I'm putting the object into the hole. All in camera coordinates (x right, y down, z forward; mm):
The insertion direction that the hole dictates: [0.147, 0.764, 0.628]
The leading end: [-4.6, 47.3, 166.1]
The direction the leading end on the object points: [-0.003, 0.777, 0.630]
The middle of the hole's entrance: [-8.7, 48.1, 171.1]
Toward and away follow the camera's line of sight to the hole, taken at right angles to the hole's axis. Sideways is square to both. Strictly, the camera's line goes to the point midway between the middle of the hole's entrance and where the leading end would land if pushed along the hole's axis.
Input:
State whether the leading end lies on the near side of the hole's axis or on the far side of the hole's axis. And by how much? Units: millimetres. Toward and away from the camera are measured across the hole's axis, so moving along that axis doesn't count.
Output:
near side, 4.5 mm
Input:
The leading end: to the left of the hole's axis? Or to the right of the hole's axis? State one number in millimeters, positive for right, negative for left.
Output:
3.5
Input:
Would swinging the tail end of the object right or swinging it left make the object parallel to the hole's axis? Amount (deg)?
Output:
left, 8°
